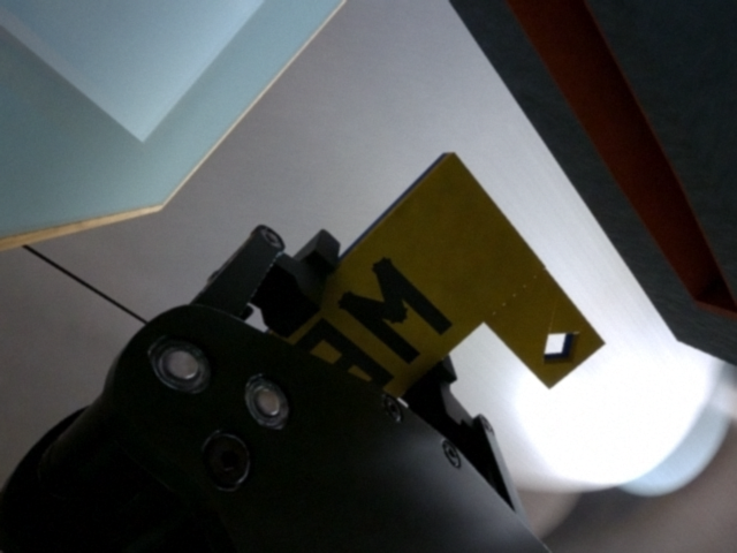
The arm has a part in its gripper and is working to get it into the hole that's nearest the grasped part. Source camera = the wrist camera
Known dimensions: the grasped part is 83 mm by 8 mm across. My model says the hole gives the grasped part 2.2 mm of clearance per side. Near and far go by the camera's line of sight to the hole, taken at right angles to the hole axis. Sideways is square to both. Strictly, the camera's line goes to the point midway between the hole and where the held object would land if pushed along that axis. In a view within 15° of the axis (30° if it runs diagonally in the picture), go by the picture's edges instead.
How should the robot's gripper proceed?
Swing the part's back end 3 degrees right and 3 degrees closer to the camera, pivoting on its leading end. Shift the part 3.1 mm right and 34.7 mm closer to the camera. Then guide it straight in.
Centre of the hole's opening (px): [639, 171]
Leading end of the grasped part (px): [534, 257]
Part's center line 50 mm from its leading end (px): [412, 367]
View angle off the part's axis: 77 degrees
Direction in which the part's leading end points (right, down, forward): [0.71, -0.69, -0.14]

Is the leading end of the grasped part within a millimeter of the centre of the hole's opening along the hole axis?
No
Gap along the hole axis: 15.4 mm
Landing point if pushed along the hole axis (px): [571, 220]
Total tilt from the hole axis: 5 degrees
